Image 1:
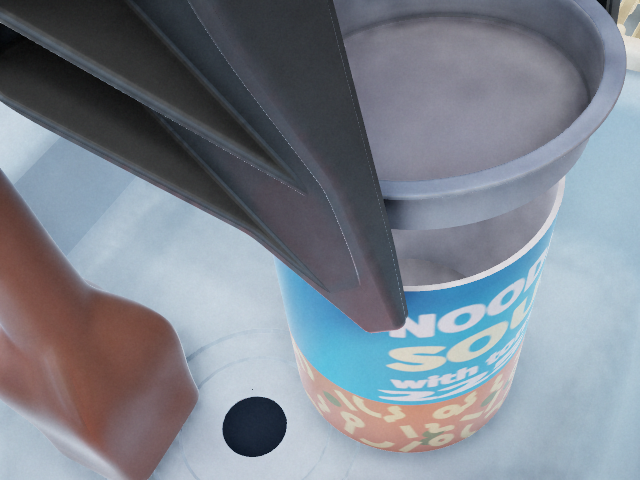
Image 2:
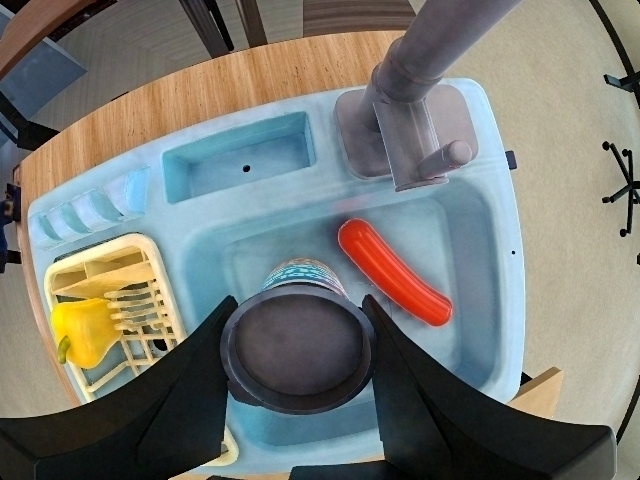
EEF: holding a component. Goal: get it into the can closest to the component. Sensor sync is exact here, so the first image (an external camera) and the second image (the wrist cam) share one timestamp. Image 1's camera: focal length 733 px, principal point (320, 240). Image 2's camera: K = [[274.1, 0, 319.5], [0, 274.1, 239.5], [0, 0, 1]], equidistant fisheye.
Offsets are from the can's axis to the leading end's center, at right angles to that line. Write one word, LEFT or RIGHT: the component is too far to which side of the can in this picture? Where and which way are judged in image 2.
LEFT
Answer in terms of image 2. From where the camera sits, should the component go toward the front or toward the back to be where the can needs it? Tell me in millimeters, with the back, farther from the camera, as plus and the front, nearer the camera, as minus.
+3.3 mm
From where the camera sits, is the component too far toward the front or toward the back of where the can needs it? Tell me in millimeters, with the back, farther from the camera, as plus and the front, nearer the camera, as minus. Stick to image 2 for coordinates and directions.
-3.3 mm
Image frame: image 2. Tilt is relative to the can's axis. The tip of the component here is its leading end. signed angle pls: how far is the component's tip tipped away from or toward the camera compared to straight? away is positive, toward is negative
-7°
